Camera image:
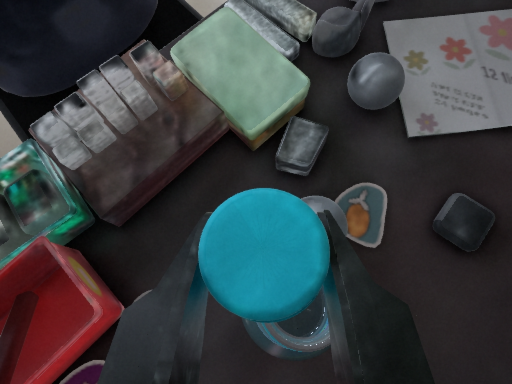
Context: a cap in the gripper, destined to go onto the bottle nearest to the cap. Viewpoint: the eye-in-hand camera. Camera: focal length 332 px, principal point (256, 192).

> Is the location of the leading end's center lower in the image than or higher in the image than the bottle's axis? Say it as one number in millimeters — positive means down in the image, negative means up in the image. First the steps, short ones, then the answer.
Leading end at (266, 258), bottle at (305, 302)
Gap along the axis ≈ 9.0 mm
Pushed straight on, it lands at (267, 262)
Its miss has a component of 40.8 px up in the image
Scale that way ≈ 3.58 px/mm
Offset = 40.8 / 3.58 = 11.4 mm
So: -11.4
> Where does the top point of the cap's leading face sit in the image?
(265, 201)
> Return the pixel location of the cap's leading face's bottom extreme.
(266, 322)
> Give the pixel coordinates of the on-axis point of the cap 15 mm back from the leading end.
(263, 250)
